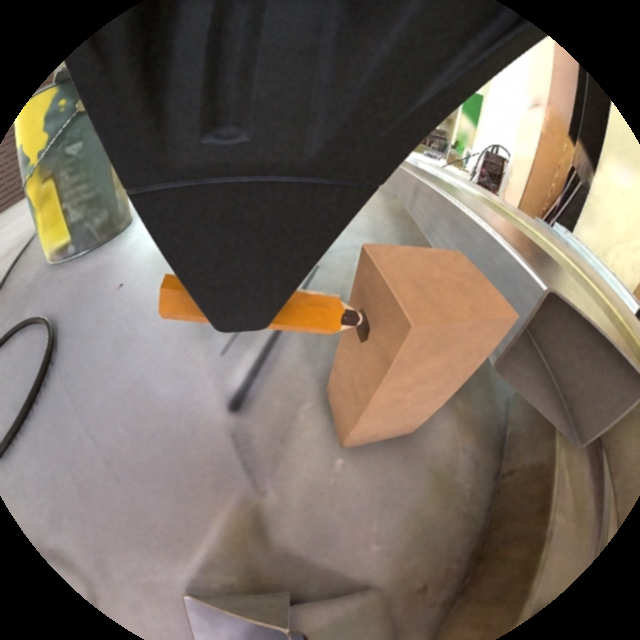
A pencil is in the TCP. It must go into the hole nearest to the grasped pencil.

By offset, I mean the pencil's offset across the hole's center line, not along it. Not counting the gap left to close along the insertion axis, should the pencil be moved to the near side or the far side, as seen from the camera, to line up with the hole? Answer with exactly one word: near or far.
far
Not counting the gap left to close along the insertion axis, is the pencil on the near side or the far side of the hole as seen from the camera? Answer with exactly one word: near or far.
near
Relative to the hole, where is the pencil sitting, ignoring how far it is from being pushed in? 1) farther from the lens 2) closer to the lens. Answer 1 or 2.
2
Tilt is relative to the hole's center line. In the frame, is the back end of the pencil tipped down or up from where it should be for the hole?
up
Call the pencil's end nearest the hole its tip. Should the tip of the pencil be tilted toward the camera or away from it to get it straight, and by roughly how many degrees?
Toward the camera, 13.1°
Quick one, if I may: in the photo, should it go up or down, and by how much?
Down, 1.7 mm
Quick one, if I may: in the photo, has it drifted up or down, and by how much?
Up, 1.7 mm
